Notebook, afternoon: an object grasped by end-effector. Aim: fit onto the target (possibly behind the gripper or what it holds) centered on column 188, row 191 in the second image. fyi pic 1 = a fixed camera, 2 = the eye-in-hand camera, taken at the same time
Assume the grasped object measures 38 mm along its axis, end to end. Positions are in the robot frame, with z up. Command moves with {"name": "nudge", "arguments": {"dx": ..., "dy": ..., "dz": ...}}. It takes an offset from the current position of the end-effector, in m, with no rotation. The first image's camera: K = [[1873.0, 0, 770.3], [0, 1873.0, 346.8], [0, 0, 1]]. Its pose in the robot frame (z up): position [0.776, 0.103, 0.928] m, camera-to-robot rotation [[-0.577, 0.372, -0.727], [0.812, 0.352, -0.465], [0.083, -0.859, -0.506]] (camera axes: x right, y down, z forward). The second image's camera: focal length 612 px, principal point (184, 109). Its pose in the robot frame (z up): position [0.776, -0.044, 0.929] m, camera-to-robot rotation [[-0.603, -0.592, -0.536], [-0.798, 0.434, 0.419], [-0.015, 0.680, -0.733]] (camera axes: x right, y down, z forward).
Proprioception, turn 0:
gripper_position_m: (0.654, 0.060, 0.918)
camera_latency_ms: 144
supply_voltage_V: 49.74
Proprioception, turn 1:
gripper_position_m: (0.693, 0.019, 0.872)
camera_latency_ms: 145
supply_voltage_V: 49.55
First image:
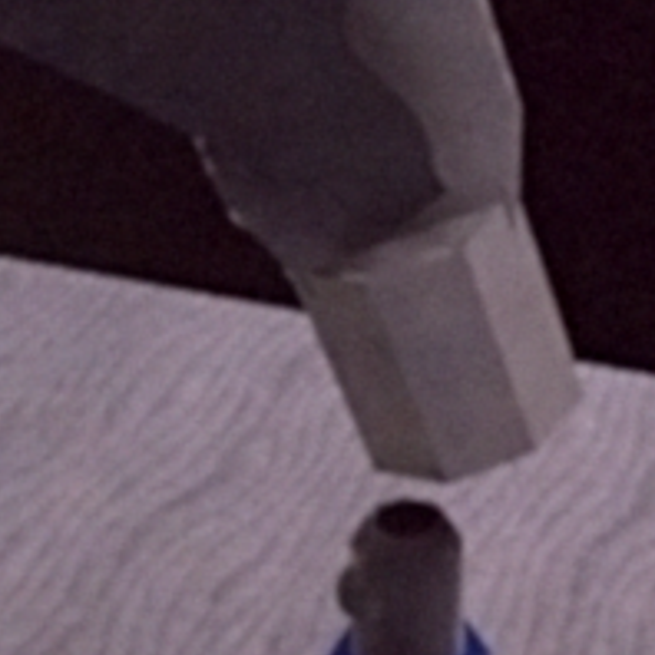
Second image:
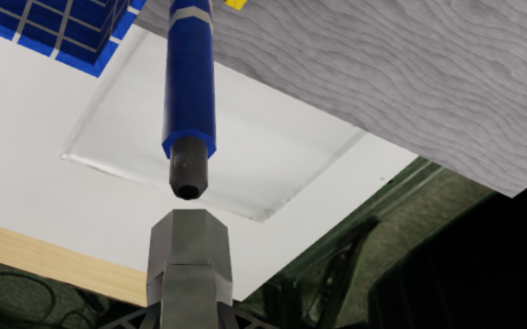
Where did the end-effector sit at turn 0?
(0.654, 0.060, 0.918)
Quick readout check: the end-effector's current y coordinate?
0.019 m
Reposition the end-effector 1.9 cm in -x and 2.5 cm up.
{"name": "nudge", "arguments": {"dx": -0.019, "dy": 0.000, "dz": 0.025}}
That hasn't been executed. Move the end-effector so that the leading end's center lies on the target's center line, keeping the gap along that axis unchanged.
{"name": "nudge", "arguments": {"dx": 0.004, "dy": -0.003, "dz": 0.000}}
